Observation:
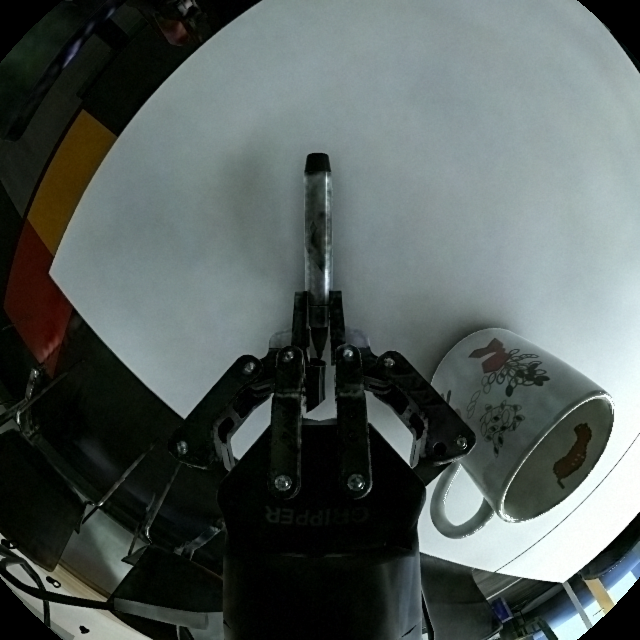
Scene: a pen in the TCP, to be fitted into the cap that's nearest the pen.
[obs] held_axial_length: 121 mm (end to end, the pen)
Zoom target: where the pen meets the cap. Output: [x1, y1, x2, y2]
[270, 290, 370, 390]
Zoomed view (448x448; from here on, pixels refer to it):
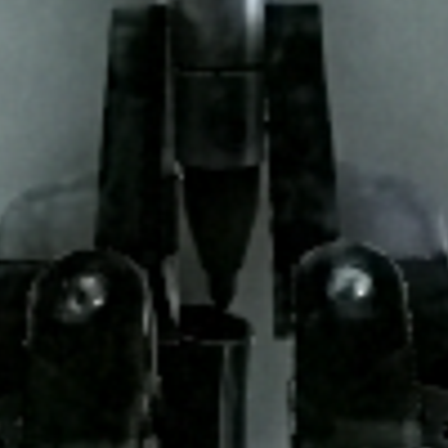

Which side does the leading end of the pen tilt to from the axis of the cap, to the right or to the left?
right

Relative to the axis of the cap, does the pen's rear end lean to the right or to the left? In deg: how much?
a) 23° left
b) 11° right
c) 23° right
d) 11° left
d

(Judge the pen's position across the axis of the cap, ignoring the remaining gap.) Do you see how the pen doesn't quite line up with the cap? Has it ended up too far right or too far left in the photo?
It's ended up too far right.

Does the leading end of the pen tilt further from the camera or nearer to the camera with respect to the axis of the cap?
further

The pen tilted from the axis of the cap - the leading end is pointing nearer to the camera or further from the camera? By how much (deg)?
further, 7°

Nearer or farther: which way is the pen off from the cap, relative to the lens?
Nearer

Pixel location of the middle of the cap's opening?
[200, 322]

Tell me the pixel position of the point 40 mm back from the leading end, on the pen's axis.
[219, 29]

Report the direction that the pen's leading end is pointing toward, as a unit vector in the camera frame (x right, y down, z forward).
[0.01, 0.95, 0.32]

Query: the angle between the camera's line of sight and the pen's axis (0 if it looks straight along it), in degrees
63°

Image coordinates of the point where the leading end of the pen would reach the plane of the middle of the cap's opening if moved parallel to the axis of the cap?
[217, 334]
